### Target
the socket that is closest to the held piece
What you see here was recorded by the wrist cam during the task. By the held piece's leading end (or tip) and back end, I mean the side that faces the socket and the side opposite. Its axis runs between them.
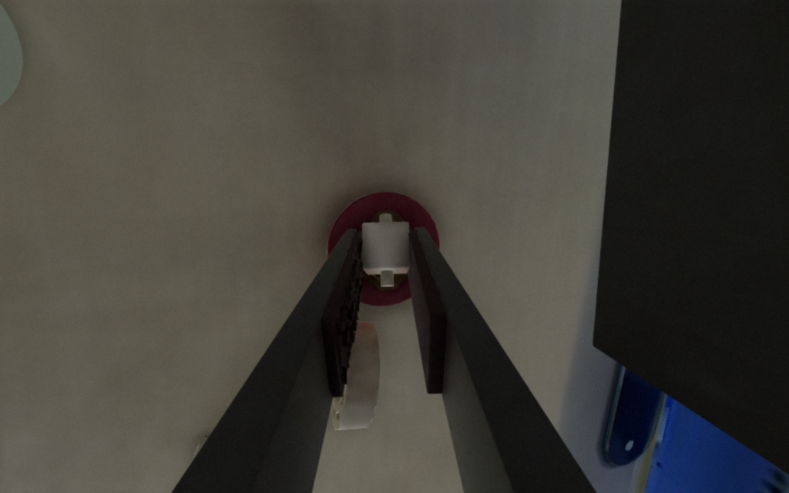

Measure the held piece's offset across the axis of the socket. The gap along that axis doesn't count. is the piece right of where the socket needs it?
no

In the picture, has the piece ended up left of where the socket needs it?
Yes

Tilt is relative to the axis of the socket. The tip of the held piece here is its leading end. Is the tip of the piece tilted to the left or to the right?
The tip is tilted to the right.

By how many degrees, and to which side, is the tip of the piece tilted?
14° to the right

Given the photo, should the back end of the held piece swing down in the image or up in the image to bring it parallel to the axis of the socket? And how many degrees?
Down, 24°

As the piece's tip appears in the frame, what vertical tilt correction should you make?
Tip tilted up
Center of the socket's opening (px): [387, 251]
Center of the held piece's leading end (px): [386, 254]
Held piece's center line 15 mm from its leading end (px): [386, 245]
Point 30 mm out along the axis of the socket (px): [410, 267]
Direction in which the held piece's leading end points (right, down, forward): [-0.01, 0.24, 0.97]
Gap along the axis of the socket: 7 mm
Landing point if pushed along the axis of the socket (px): [382, 251]
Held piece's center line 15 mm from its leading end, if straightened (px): [397, 262]
